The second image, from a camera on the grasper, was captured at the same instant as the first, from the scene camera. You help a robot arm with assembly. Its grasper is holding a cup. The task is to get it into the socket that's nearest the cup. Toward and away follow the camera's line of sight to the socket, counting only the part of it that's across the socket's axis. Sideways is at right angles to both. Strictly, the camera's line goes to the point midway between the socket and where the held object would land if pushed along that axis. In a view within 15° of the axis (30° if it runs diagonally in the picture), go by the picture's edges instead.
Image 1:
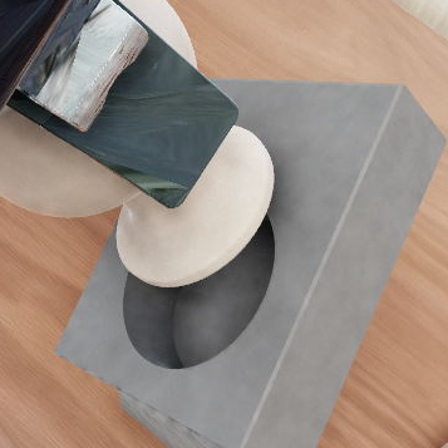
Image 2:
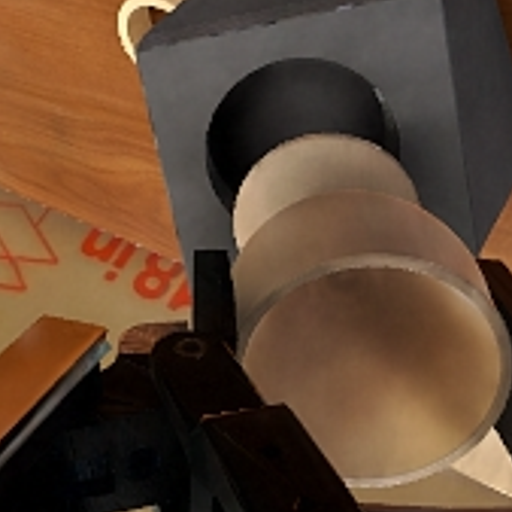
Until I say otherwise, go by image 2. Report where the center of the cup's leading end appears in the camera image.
[324, 215]
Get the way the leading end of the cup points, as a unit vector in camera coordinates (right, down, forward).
[0.05, -0.36, 0.93]
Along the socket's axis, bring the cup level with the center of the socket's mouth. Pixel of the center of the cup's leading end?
[321, 207]
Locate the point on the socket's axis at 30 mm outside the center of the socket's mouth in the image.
[315, 196]
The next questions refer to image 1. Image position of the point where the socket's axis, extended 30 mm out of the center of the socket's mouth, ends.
[98, 219]
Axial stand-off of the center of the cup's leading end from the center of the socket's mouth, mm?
5.2 mm
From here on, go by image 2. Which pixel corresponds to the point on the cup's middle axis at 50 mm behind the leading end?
[361, 350]
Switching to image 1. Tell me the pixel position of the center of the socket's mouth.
[193, 274]
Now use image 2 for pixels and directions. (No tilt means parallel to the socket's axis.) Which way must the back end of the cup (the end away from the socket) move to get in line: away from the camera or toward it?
Toward it
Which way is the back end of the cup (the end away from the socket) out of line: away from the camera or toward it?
Away from the camera
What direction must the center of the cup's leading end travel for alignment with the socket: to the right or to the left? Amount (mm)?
left, 0.5 mm
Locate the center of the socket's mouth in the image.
[301, 153]
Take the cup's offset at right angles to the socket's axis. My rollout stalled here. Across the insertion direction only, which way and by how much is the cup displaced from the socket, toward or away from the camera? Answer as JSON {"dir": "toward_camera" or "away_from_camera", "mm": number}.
{"dir": "away_from_camera", "mm": 13.9}
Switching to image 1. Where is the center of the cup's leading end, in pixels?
[197, 209]
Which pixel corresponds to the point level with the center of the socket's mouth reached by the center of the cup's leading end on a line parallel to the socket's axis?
[211, 219]
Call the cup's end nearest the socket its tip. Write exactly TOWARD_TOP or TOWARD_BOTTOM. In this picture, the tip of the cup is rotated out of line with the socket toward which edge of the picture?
TOWARD_BOTTOM
